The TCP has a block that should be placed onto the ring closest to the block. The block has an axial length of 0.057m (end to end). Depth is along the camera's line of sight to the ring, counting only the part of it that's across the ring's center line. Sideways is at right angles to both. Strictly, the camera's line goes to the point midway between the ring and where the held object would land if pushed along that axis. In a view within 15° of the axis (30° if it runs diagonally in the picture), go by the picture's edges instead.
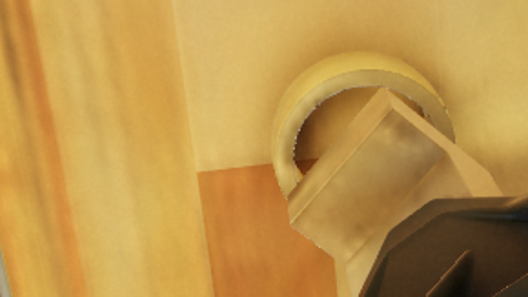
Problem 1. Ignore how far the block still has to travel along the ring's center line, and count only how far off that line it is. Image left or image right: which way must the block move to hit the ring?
Image left

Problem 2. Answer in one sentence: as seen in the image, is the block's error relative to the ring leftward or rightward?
Its error is rightward.

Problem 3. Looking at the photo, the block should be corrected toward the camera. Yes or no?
No

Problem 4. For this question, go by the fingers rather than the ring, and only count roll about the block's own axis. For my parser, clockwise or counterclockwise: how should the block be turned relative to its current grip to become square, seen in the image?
clockwise

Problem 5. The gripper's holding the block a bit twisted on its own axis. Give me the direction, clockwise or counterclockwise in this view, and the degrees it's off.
Counterclockwise, 3°

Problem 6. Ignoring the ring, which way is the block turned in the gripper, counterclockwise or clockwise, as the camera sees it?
It's turned counterclockwise in the gripper.
